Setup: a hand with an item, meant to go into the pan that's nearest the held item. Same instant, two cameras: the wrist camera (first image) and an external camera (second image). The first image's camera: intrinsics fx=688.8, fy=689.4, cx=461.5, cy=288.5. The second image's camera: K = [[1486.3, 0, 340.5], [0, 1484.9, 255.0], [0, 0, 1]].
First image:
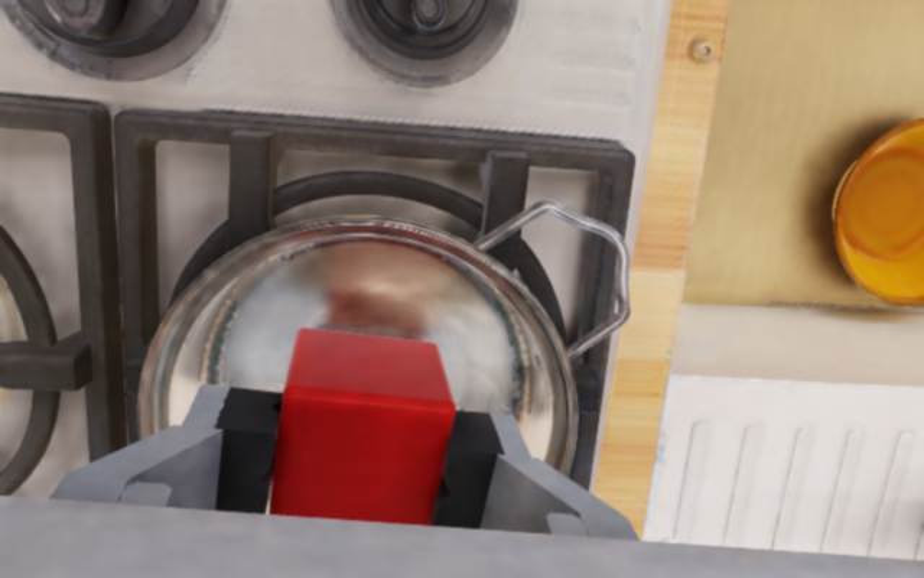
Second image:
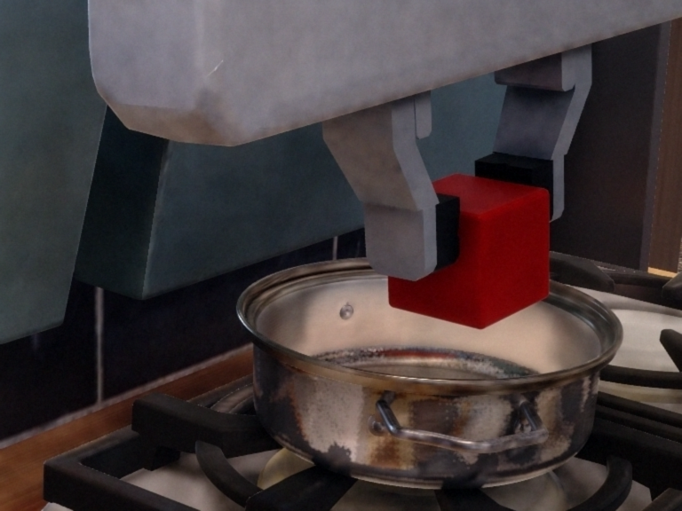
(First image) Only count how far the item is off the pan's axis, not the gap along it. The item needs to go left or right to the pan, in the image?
Right
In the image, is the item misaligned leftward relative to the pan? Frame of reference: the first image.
Yes
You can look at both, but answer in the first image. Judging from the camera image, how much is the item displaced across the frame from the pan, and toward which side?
2 mm toward the left
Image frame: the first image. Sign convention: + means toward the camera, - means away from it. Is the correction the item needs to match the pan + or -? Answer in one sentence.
The correction is -.
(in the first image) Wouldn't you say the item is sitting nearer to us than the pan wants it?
Yes
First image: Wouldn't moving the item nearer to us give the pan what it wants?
No
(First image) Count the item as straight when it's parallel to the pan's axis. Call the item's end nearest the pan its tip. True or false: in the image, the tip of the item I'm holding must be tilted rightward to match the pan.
True
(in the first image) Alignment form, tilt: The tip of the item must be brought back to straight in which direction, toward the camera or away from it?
The tip must be brought back 3° away from the camera.
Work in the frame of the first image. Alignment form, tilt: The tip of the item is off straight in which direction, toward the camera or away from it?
The tip is off straight by 3° toward the camera.
